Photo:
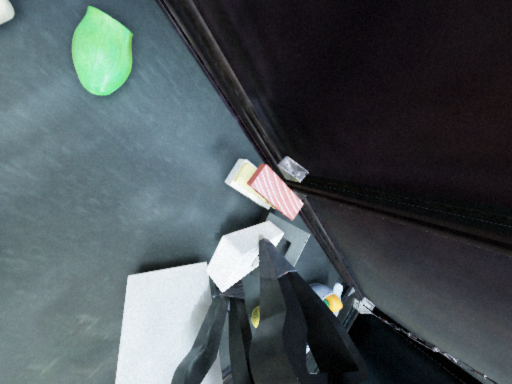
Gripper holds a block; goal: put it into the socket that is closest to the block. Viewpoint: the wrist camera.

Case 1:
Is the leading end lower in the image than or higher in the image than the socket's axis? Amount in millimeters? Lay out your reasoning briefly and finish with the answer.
Leading end at (268, 239), socket at (274, 252)
Gap along the axis ≈ 10.4 mm
Pushed straight in, it lands at (271, 239)
Its miss has a component of 13.2 px toward the top of the picture
Scale that way ≈ 0.92 px/mm
Offset = 13.2 / 0.92 = 14.3 mm
Final answer: Higher, 14.3 mm
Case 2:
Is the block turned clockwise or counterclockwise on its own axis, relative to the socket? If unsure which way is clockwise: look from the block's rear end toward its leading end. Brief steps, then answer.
Across its leading end, its midline runs from (261, 232) to (276, 246)
Matched to the socket, that would run from (260, 233) to (277, 244)
So it's rolled about 8° clockwise
Final answer: Clockwise
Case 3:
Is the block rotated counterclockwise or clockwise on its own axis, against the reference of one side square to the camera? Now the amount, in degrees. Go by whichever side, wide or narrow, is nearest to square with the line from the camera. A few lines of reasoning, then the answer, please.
Across its leading end, its midline runs from (261, 232) to (276, 246)
Square to the camera, that would run from (264, 230) to (273, 248)
So it's rolled about 26° counterclockwise
Final answer: Counterclockwise, 26 degrees
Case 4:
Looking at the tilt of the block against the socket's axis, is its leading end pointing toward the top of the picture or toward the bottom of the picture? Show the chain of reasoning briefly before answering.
Leading end at (268, 239)
50 mm back along its center line: (240, 254)
If it were straight, that would be at (253, 240)
The difference has a component of 14.9 px toward the bottom of the picture
At about 1.29 px/mm, that's 14.9 / 1.29 = 11.6 mm
Its rear end leans asin(11.6 / 50) = 13° that way, so its leading end points toward the top of the picture
Final answer: Up
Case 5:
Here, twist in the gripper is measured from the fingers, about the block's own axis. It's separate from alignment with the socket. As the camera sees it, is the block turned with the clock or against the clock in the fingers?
against
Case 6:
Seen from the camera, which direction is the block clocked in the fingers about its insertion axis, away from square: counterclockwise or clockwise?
counterclockwise
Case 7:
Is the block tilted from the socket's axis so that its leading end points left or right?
Right
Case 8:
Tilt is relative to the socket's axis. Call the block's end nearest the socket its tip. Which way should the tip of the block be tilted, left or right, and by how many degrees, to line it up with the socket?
Left, 15 degrees
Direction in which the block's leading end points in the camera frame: [0.54, -0.01, 0.84]
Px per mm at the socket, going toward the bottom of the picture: 0.9
